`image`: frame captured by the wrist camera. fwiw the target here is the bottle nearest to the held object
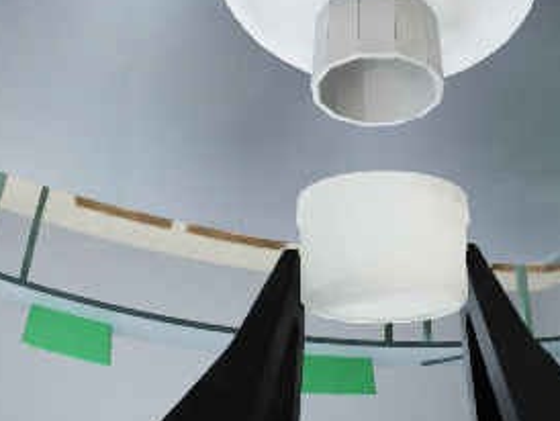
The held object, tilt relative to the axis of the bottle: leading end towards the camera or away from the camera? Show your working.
Leading end at [382, 204]
20 mm back along its center line: [385, 284]
If it were straight, that would be at [384, 285]
The difference has a component of 0.8 px towards the camera
At about 0.96 px/mm, that's 0.8 / 0.96 = 0.8 mm
Its rear end leans asin(0.8 / 20) = 2° that way, so its leading end points away from the camera
So: away
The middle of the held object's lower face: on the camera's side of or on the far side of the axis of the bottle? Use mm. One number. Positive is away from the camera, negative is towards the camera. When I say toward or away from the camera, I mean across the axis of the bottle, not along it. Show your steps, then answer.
Leading end at [382, 204], bottle at [377, 92]
Gap along the axis ≈ 23.8 mm
Pushed straight on, it lands at [381, 119]
Its miss has a component of 26.7 px away from the camera
Scale that way ≈ 2.09 px/mm
Offset = 26.7 / 2.09 = 12.8 mm
So: 12.8
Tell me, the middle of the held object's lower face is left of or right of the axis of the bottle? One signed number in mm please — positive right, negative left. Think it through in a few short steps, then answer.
Leading end at [382, 204], bottle at [377, 92]
Gap along the axis ≈ 23.8 mm
Pushed straight on, it lands at [381, 119]
Its miss has a component of 3.2 px right
Scale that way ≈ 4.0 px/mm
Offset = 3.2 / 4.0 = 0.8 mm
So: 0.8
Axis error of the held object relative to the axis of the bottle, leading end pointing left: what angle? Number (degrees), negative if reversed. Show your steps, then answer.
Leading end at [382, 204]
20 mm back along its center line: [385, 284]
If it were straight, that would be at [384, 285]
The difference has a component of 0.8 px right
At about 4.53 px/mm, that's 0.8 / 4.53 = 0.2 mm
Its rear end leans asin(0.2 / 20) = 1° that way, so its leading end points left
So: 1
